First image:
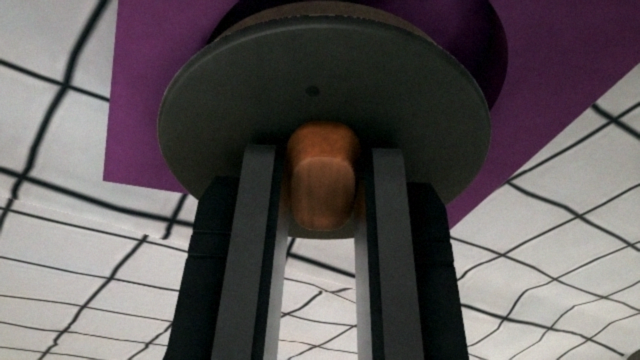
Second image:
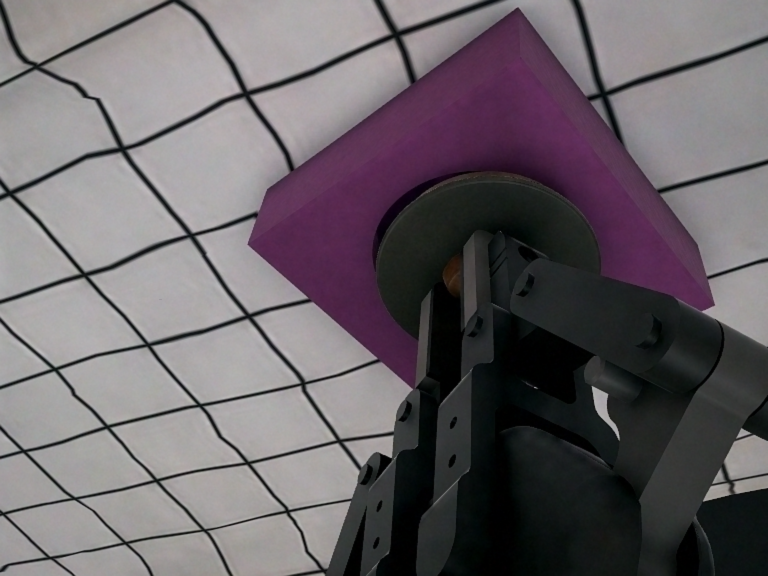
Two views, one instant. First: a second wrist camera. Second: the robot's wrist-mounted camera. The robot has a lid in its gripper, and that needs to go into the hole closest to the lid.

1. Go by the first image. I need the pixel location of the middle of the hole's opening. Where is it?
[352, 97]
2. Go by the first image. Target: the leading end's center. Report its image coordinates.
[324, 114]
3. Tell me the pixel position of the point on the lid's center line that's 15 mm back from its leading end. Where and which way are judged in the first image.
[323, 173]
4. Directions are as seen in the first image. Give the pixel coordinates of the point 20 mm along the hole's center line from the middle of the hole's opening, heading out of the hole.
[364, 176]
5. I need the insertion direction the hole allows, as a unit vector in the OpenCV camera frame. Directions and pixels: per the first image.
[-0.07, -0.81, 0.59]
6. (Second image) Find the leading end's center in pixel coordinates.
[485, 251]
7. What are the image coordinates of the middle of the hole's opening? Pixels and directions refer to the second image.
[477, 260]
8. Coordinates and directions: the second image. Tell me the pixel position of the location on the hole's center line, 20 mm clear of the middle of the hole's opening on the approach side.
[476, 307]
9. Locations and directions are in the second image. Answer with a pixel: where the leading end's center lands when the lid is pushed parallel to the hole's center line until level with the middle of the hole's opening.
[485, 244]
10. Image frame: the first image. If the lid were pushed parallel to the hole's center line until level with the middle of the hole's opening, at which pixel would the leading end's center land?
[322, 102]
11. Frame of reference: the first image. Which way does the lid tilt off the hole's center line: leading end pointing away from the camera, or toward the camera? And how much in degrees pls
1.1 deg away
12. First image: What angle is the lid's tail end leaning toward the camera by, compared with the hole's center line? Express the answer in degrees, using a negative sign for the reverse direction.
+1.1
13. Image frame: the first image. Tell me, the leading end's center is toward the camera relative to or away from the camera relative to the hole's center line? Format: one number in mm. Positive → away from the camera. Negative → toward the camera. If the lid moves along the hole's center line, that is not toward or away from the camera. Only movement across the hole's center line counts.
0
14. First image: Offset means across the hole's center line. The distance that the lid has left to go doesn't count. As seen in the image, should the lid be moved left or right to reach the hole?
Right
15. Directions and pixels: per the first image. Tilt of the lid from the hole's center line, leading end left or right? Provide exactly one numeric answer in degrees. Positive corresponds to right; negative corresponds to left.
+4.8
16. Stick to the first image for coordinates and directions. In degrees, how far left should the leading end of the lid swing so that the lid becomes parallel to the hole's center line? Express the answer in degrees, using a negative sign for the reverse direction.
+4.8
